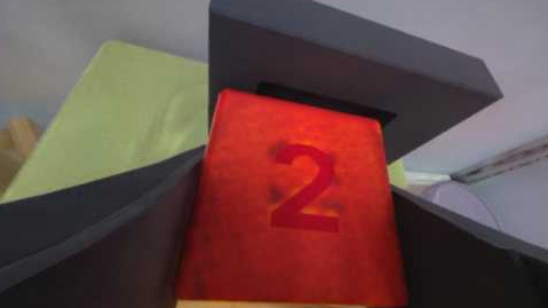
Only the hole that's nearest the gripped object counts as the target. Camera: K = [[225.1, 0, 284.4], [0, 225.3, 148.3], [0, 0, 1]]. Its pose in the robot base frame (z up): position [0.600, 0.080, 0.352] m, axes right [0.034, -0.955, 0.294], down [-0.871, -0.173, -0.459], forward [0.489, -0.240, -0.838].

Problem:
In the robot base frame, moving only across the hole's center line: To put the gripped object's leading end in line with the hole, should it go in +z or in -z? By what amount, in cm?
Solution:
-z, 0.5 cm

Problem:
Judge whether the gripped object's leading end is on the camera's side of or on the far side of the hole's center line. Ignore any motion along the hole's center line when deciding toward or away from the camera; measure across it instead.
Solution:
Camera's side

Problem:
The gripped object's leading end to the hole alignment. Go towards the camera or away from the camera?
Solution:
Away

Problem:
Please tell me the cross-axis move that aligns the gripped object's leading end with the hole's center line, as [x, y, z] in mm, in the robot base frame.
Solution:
[0.0, -12.8, -5.0]

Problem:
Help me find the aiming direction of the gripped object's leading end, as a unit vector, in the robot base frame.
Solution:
[1.00, -0.01, 0.04]

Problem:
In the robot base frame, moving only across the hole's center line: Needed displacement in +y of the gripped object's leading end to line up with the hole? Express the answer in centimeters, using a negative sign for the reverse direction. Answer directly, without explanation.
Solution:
-1.3

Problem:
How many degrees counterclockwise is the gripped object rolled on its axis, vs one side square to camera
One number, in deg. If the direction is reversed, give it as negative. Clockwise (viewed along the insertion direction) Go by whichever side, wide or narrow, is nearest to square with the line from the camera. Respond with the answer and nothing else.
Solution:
-13

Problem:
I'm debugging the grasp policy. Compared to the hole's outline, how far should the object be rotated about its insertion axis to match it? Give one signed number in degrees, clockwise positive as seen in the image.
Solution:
2°

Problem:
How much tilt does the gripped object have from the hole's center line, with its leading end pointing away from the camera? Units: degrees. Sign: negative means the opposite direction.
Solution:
-2

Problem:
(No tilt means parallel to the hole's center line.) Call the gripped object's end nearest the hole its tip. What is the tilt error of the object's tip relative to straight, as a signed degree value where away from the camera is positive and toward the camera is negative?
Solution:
-2°

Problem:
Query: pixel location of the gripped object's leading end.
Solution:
[286, 141]

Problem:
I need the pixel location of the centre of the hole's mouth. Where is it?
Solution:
[306, 137]

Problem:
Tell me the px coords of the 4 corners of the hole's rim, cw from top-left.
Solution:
[259, 79], [399, 114], [332, 169], [239, 153]

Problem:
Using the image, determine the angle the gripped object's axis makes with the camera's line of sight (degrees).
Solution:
61°

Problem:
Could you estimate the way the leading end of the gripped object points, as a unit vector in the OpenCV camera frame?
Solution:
[0.06, -0.89, 0.46]

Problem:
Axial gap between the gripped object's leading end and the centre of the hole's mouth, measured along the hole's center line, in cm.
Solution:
0.8 cm

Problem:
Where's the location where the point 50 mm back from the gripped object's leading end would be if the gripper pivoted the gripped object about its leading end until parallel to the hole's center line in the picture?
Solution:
[281, 255]
